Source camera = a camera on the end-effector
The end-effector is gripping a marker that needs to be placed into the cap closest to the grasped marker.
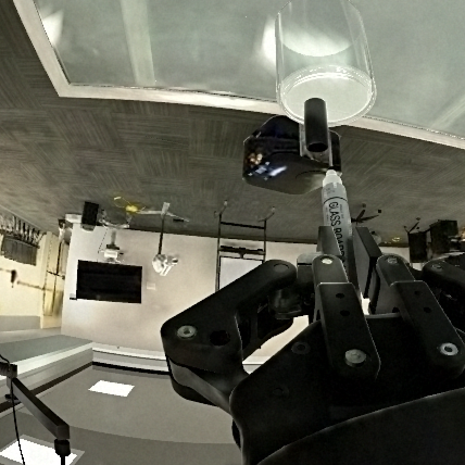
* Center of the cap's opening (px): (317, 147)
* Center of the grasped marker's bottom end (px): (330, 167)
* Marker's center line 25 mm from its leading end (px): (333, 192)
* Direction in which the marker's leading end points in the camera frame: [0.06, -0.69, 0.72]
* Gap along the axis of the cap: 13.9 mm
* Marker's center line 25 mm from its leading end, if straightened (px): (332, 201)
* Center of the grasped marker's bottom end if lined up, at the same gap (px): (318, 165)
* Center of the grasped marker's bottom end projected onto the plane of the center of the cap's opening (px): (328, 149)
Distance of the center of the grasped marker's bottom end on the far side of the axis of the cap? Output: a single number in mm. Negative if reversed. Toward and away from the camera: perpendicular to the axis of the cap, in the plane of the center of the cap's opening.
3.6
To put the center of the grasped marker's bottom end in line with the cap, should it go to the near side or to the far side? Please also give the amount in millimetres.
Near side, 3.6 mm
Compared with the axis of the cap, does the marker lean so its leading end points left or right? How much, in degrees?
Left, 3 deg
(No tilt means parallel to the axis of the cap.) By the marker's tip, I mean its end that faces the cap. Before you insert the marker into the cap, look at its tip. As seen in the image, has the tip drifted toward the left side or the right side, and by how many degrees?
The left side, 3 degrees
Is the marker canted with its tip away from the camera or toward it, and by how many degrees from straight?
Tip away from the camera, 25°
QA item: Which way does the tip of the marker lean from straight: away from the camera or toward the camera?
The tip leans 25° away from the camera.
